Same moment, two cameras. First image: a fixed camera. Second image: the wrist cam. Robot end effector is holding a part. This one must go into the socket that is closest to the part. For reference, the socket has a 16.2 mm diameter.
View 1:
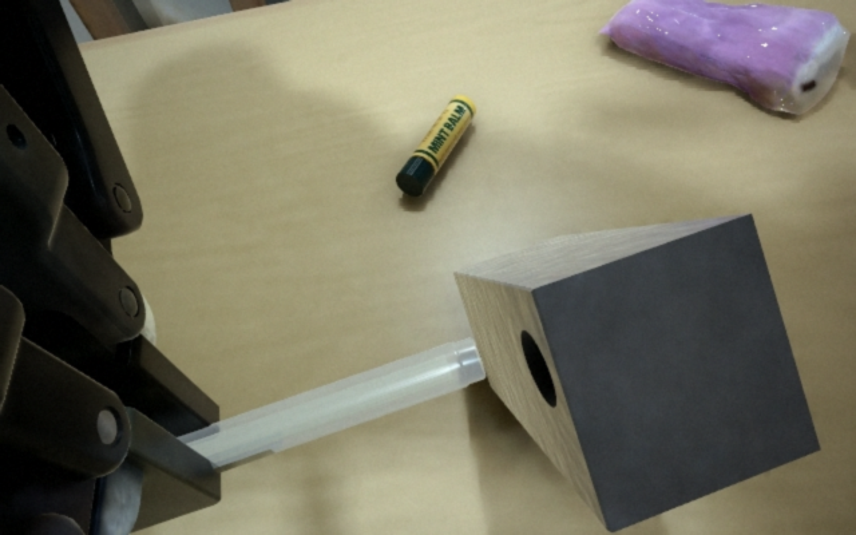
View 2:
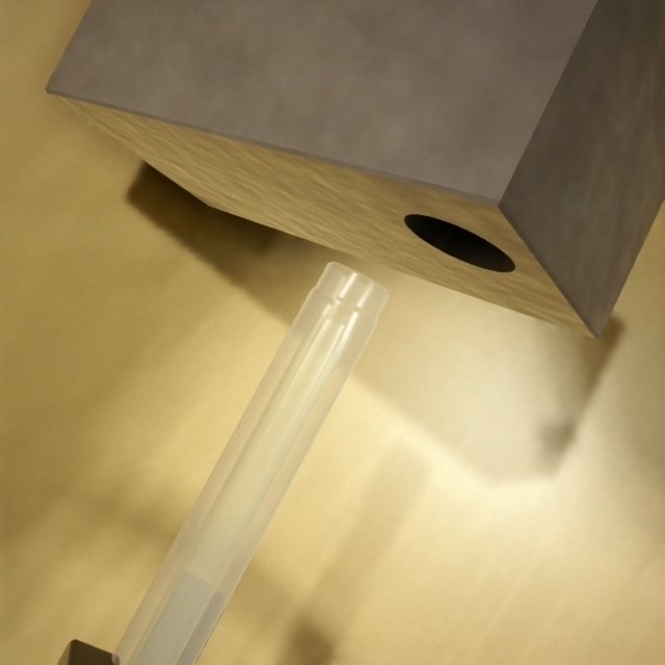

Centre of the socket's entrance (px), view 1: [537, 368]
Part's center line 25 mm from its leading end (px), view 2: [272, 438]
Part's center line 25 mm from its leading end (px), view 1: [371, 394]
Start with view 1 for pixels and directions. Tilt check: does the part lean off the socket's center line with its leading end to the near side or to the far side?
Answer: Near side
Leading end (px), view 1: [478, 357]
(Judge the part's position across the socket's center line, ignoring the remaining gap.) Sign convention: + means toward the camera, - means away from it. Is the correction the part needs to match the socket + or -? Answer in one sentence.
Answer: The correction is +.
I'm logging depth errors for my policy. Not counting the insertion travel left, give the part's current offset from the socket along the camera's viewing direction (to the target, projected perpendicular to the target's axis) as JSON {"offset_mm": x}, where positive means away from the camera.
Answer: {"offset_mm": 8.3}
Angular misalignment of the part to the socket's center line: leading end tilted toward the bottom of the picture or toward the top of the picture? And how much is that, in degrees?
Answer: 1° down
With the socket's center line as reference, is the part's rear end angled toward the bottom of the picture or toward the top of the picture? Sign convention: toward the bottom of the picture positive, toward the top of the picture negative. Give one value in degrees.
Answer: -1
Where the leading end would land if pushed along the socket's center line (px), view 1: [518, 343]
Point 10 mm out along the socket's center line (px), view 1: [491, 384]
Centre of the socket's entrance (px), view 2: [458, 244]
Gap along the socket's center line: 9.5 mm
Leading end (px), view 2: [359, 277]
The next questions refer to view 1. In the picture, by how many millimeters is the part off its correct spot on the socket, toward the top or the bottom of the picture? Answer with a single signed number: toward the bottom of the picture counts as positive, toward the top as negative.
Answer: -6.2 mm
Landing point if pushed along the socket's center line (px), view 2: [390, 216]
